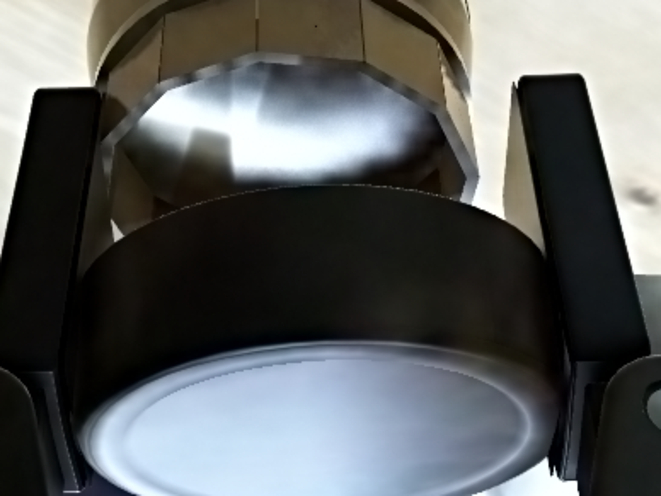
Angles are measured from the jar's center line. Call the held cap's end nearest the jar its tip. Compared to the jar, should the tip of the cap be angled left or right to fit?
Right.
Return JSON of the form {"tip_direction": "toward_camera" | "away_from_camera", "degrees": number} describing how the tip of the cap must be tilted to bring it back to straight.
{"tip_direction": "away_from_camera", "degrees": 12}
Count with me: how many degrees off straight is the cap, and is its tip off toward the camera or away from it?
12 degrees, toward the camera.
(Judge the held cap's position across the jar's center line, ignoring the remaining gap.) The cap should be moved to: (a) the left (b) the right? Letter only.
a
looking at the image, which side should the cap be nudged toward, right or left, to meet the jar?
left
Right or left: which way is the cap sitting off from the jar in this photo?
right
